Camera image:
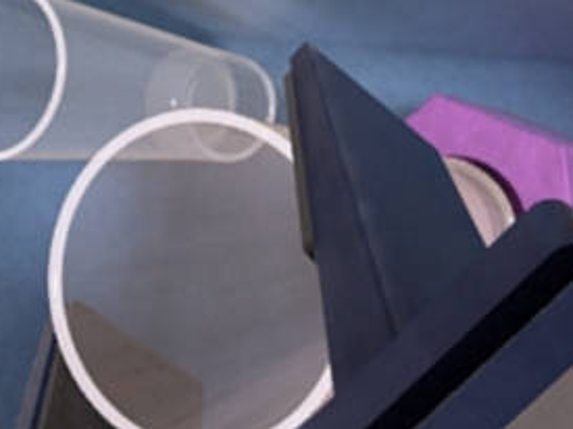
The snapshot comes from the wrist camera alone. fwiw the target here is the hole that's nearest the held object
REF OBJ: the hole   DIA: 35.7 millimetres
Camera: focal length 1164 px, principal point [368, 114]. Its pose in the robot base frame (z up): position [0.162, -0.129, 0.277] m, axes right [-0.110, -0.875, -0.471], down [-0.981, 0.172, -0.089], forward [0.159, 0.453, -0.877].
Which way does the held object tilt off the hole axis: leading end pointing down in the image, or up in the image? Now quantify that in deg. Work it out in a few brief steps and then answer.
Leading end at [440, 236]
50 mm back along its center line: [351, 253]
If it were straight, that would be at [322, 237]
The difference has a component of 15.6 px down in the image
At about 5.76 px/mm, that's 15.6 / 5.76 = 2.7 mm
Its tail end leans asin(2.7 / 50) = 3° that way, so its leading end points up in the image
So: Up, 3 deg

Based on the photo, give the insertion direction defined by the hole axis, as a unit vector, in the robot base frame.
[0.00, 0.00, -1.00]

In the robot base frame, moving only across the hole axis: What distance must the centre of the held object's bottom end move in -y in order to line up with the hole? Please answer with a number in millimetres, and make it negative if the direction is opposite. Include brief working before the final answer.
Move down in the image ≈ 0.1 mm, along [-0.99, 0.12, 0.00]
Move away from the camera ≈ -0.2 mm, along [0.12, 0.99, 0.00]
y: 0.1 × 0.12 + -0.2 × 0.99 = -0.2 mm
So: 0.2

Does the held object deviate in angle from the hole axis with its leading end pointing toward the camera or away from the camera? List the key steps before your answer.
Leading end at [440, 236]
50 mm back along its center line: [351, 253]
If it were straight, that would be at [322, 237]
The difference has a component of 28.4 px toward the camera
At about 4.98 px/mm, that's 28.4 / 4.98 = 5.7 mm
Its tail end leans asin(5.7 / 50) = 7° that way, so its leading end points away from the camera
So: Away

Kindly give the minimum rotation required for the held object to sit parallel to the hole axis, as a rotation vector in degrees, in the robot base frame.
[-6, 4, 0]
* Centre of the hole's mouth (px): [450, 236]
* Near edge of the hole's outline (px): [528, 236]
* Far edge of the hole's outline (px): [378, 237]
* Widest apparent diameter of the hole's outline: 165 px
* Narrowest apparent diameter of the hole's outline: 150 px
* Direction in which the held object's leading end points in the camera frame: [0.37, 0.04, 0.93]
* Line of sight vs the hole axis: 24 deg
